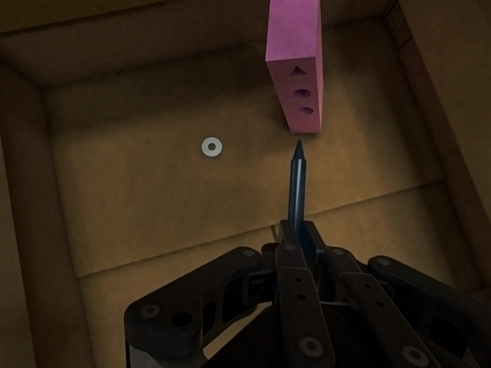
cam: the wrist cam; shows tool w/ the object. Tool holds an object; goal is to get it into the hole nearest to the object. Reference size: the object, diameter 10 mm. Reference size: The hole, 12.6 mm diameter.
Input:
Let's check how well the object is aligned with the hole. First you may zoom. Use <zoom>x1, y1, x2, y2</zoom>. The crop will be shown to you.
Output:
<zoom>210, 40, 360, 190</zoom>
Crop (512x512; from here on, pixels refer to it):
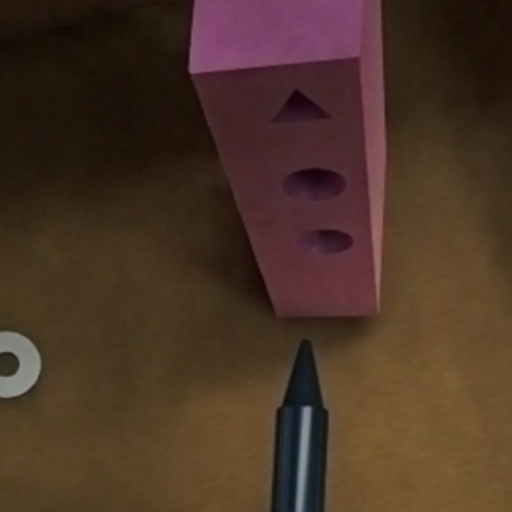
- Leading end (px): (305, 339)
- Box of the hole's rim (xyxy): [280, 168, 347, 200]
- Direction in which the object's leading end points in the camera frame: [0.08, -0.98, 0.17]
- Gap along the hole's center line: 29.9 mm
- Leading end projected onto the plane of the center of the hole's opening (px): (314, 195)

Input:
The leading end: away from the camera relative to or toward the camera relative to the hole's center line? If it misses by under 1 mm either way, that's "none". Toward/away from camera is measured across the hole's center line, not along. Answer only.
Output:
Away
